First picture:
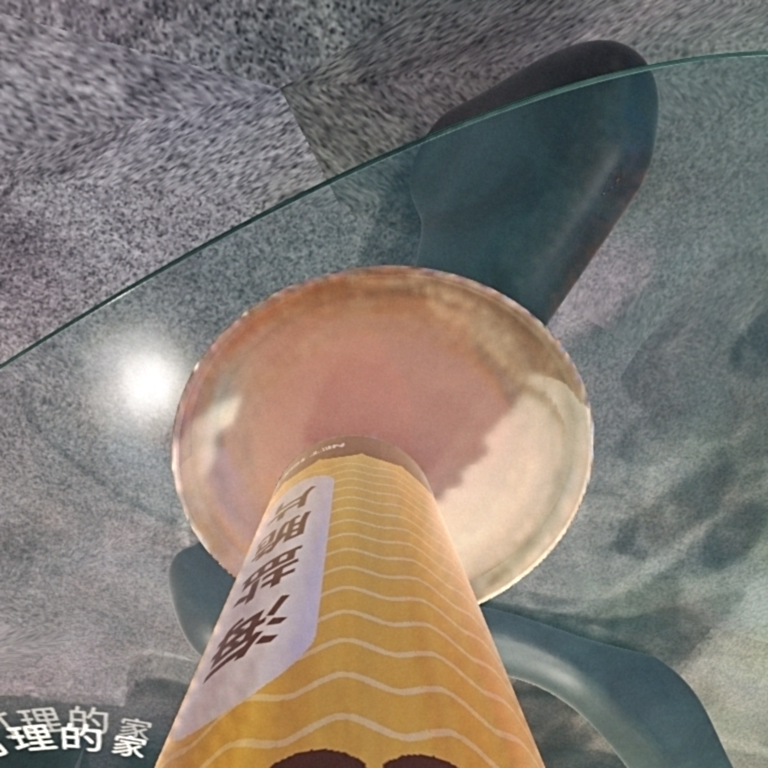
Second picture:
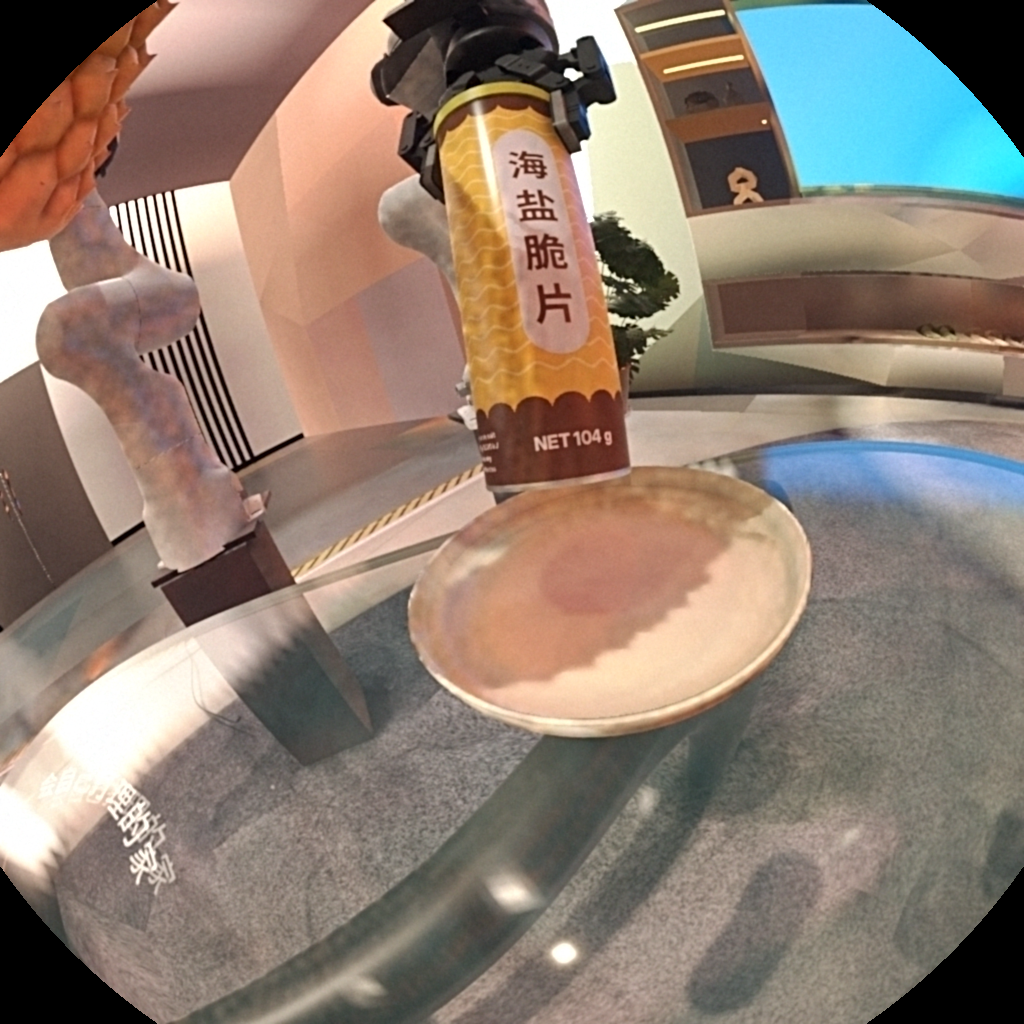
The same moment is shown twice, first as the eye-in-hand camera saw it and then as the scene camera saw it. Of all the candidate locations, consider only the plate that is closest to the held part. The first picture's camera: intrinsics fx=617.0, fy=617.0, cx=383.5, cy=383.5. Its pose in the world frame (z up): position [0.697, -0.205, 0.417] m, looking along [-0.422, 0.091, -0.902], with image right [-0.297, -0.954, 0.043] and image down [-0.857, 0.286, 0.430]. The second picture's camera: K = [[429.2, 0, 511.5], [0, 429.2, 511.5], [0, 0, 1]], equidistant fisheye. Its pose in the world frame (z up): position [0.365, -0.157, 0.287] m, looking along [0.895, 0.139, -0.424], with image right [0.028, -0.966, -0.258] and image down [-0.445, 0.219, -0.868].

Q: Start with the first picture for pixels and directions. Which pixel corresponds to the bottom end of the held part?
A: [353, 515]
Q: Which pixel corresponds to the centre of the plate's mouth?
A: [385, 472]
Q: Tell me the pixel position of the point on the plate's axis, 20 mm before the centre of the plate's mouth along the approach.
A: [387, 498]
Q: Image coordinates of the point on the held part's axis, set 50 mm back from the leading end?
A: [352, 566]
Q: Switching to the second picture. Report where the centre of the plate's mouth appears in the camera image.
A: [602, 549]
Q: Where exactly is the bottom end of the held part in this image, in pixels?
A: [558, 479]
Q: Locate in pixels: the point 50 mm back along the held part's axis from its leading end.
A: [543, 372]
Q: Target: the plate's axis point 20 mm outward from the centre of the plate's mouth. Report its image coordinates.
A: [595, 513]
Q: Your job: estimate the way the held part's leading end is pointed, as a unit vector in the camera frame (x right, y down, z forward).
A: [0.14, 0.98, 0.15]
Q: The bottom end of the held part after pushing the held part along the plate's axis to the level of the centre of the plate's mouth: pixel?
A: [574, 546]
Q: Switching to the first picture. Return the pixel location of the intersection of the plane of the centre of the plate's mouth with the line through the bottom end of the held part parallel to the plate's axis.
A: [353, 465]
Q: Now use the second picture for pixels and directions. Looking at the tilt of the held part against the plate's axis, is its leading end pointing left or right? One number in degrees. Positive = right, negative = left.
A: -5
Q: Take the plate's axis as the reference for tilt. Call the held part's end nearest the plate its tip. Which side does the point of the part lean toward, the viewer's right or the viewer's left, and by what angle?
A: The viewer's left, 5°
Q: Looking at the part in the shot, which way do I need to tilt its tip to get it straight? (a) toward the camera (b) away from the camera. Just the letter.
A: b
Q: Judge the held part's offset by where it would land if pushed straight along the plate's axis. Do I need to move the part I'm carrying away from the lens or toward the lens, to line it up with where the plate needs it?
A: I need to move it toward the lens.
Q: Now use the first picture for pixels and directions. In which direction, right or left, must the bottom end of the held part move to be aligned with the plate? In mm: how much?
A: right, 14.9 mm
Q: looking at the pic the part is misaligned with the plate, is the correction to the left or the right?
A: to the right
